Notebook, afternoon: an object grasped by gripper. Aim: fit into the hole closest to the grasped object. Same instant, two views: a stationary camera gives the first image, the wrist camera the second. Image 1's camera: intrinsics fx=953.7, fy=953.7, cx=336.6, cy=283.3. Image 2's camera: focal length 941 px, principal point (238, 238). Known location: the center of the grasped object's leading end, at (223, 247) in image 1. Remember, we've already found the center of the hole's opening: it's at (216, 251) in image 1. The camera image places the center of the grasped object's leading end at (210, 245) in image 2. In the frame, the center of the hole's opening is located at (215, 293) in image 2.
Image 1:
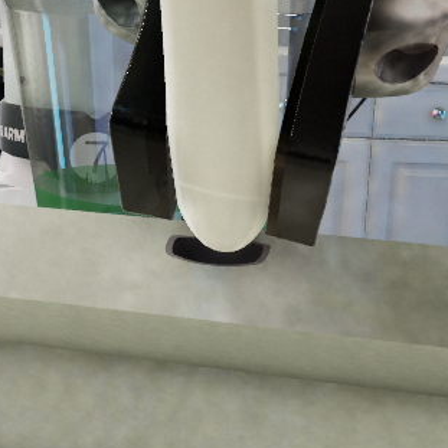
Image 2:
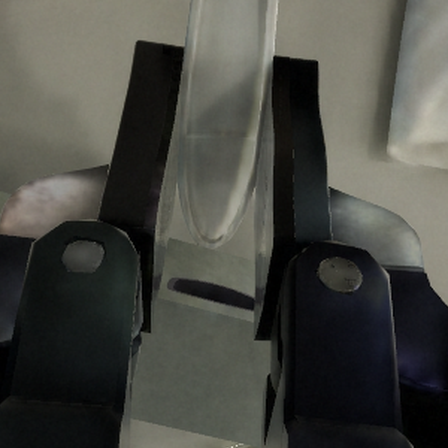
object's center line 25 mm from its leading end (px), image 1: (222, 172)
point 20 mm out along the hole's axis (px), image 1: (179, 197)
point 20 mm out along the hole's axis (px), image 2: (256, 205)
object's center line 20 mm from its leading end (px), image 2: (220, 147)
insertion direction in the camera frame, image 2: [-0.34, 0.73, 0.59]
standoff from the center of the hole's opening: 8.1 mm
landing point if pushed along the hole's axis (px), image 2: (195, 279)
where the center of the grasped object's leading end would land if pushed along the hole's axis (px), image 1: (236, 266)
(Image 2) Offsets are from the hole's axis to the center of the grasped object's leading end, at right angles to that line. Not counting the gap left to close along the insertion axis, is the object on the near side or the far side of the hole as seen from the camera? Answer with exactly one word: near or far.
far
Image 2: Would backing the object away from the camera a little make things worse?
Yes
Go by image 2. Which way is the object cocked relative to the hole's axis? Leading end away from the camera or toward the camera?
away
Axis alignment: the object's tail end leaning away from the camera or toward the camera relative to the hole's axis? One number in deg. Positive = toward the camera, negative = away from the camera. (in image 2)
5
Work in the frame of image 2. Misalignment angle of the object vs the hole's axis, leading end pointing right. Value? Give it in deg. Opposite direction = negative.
13
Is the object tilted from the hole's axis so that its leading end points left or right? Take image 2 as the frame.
right
